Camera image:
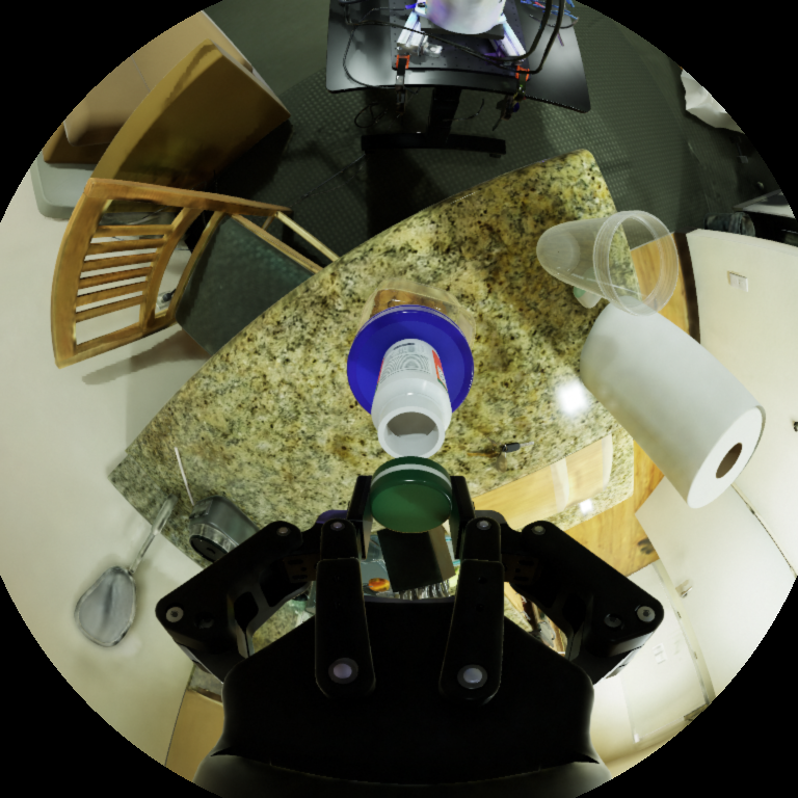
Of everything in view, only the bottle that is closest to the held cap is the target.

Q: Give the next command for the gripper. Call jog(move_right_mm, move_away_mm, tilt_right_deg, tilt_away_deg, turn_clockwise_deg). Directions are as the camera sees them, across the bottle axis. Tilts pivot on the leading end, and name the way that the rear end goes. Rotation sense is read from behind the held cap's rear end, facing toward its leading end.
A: jog(0.0, -5.2, 1, -2, 0)

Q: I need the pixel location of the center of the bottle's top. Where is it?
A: (411, 435)

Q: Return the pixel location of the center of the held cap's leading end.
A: (411, 486)

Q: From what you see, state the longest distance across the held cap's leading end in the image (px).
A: 80

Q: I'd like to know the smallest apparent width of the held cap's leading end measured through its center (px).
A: 55

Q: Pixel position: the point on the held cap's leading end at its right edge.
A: (451, 486)

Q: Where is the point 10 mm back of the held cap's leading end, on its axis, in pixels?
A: (410, 501)

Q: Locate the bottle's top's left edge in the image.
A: (377, 435)

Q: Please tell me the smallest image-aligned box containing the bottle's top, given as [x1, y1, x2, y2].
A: [377, 406, 445, 461]

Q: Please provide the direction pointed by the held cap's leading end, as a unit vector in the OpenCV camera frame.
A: [0.05, -0.50, 0.87]

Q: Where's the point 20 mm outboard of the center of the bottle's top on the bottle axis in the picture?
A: (411, 458)

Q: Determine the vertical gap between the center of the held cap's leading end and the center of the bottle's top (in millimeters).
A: 34.6

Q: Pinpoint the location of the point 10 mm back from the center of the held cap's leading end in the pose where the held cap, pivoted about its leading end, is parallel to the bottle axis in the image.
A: (411, 501)

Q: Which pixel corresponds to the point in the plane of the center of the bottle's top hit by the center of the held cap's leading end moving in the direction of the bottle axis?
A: (411, 443)
